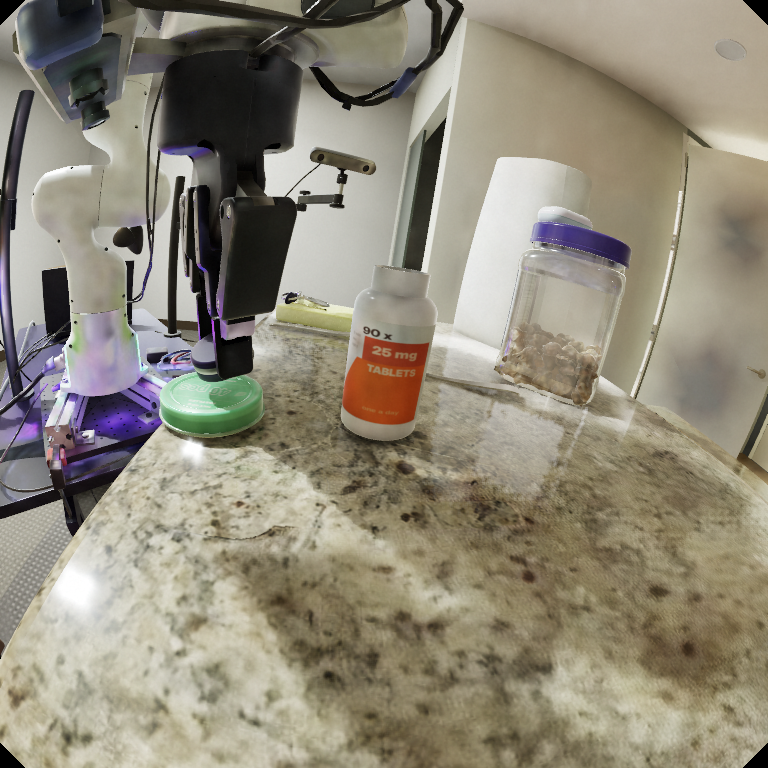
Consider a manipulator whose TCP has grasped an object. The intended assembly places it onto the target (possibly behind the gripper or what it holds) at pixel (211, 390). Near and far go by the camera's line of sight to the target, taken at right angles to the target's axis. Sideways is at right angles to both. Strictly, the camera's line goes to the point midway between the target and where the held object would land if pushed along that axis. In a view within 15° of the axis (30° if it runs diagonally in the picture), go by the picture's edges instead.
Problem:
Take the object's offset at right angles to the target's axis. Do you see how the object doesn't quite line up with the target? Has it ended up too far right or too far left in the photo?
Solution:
It's ended up too far right.
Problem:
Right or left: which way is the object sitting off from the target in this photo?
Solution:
right
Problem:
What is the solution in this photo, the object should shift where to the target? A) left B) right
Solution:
A
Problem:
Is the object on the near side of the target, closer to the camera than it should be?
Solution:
No
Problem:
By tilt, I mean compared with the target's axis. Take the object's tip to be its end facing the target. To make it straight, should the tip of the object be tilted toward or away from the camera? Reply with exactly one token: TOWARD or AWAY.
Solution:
TOWARD
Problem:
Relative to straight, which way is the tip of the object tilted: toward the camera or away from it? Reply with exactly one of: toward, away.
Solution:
away
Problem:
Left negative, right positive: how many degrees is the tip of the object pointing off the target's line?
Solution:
19°
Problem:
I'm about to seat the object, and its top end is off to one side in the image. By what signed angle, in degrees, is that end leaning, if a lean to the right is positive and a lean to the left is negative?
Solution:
-19°
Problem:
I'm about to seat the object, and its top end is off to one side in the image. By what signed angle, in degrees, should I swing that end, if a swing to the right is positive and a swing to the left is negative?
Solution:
19°
